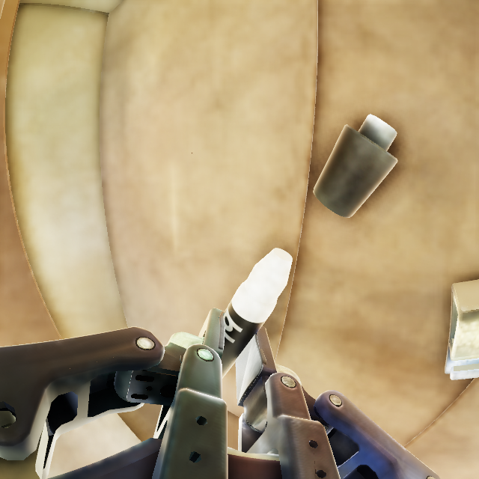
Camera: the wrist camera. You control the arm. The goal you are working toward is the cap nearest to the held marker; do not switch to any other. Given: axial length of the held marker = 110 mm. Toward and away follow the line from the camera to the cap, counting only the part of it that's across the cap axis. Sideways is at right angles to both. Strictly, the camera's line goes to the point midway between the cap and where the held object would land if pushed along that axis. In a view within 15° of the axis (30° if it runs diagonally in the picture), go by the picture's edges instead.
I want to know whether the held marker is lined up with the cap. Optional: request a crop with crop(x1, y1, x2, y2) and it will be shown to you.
crop(210, 160, 410, 360)
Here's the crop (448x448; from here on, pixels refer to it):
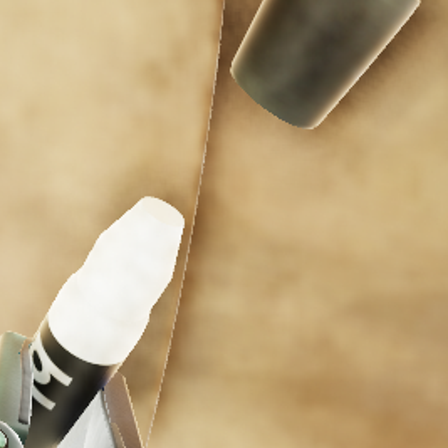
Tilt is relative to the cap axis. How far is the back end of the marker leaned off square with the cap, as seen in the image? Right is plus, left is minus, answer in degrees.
4°
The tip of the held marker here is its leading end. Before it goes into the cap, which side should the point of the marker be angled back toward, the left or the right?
It should be angled back toward the right.
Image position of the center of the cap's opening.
(274, 94)
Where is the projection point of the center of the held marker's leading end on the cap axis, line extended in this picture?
(184, 220)
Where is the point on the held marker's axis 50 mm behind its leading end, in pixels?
(46, 396)
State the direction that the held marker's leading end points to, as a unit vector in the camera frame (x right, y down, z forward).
[0.40, -0.81, -0.42]
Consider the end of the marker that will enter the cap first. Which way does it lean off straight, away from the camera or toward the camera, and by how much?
Away from the camera, 10°
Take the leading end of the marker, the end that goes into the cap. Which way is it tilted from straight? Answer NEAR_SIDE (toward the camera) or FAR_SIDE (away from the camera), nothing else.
FAR_SIDE
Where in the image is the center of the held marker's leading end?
(163, 211)
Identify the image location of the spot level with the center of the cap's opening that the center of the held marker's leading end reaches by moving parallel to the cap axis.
(251, 82)
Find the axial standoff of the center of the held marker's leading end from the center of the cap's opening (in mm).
27 mm
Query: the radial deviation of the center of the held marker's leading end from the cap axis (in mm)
4 mm
